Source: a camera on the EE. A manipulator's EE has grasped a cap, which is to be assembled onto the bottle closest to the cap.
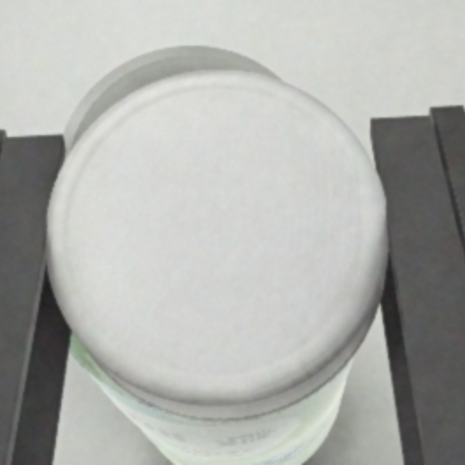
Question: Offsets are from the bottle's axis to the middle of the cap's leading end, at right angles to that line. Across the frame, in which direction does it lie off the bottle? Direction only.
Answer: right
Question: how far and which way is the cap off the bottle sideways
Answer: 2 mm right
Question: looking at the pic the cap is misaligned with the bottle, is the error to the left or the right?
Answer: to the right
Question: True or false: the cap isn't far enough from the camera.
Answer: True
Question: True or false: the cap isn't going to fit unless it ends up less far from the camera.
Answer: False
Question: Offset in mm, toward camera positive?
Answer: 13 mm
